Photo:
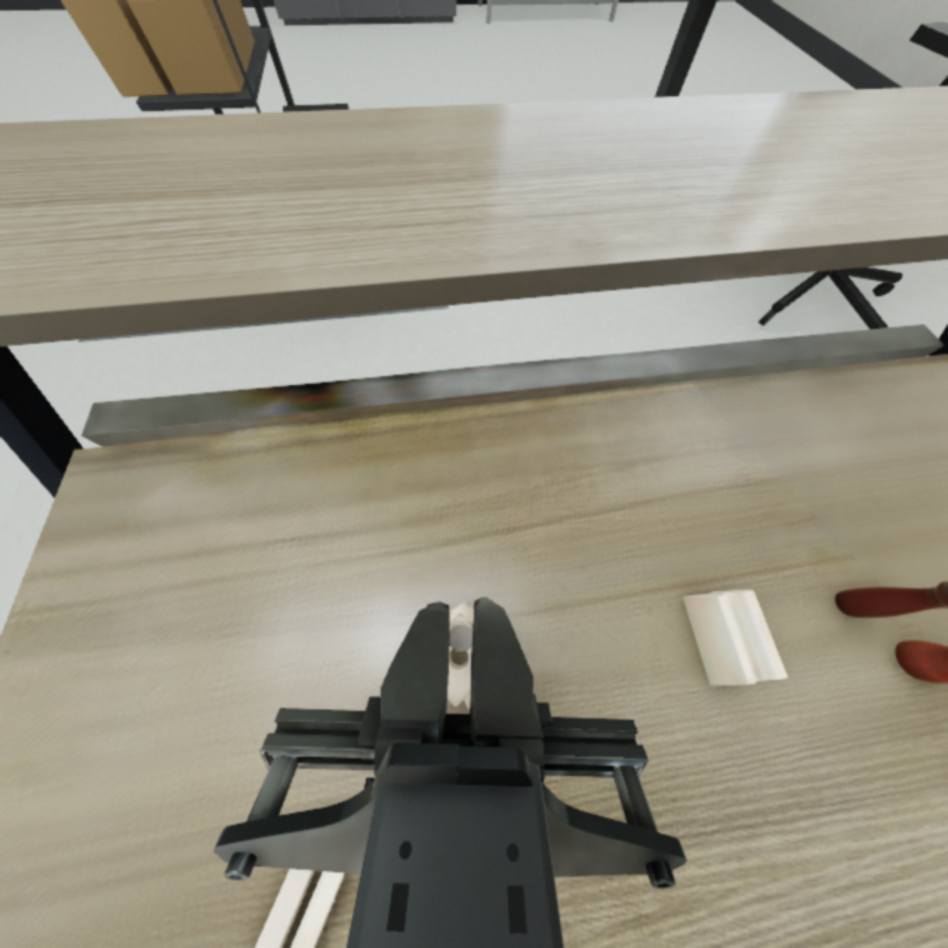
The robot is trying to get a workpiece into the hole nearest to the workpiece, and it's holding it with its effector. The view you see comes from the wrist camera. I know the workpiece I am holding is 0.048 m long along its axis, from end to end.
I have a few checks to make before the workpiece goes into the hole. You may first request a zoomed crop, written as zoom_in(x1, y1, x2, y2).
zoom_in(370, 560, 520, 710)
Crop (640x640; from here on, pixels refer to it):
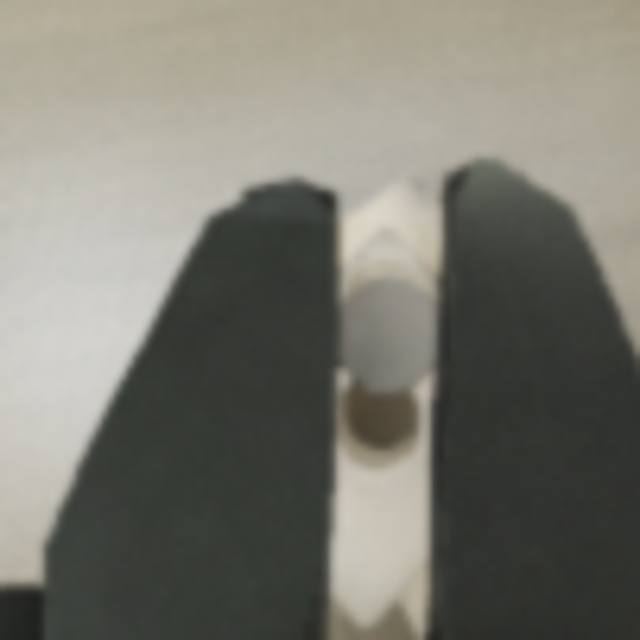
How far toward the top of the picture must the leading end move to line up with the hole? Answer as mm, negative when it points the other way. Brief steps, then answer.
Leading end at [386, 301], hole at [377, 418]
Gap along the axis ≈ 1.4 mm
Pushed straight in, it lands at [386, 301]
Its miss has a component of 116.8 px toward the top of the picture
Scale that way ≈ 9.82 px/mm
Offset = 116.8 / 9.82 = 11.9 mm
Answer: -11.9
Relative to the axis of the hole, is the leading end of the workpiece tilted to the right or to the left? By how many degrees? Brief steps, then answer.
Leading end at [386, 301]
30 mm back along its center line: [387, 319]
If it were straight, that would be at [383, 301]
The difference has a component of 4.3 px to the right
At about 10.46 px/mm, that's 4.3 / 10.46 = 0.4 mm
Its back end leans asin(0.4 / 30) = 1° that way, so its leading end points to the left
Answer: Left, 1 deg
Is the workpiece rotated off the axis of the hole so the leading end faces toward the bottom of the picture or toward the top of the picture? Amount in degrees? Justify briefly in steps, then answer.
Leading end at [386, 301]
30 mm back along its center line: [387, 319]
If it were straight, that would be at [383, 301]
The difference has a component of 18.2 px toward the bottom of the picture
At about 11.52 px/mm, that's 18.2 / 11.52 = 1.6 mm
Its back end leans asin(1.6 / 30) = 3° that way, so its leading end points toward the top of the picture
Answer: Up, 3 deg
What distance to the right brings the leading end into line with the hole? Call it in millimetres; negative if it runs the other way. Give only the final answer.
-0.8
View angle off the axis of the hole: 4 deg
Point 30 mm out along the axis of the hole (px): [372, 441]
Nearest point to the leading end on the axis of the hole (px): [377, 419]
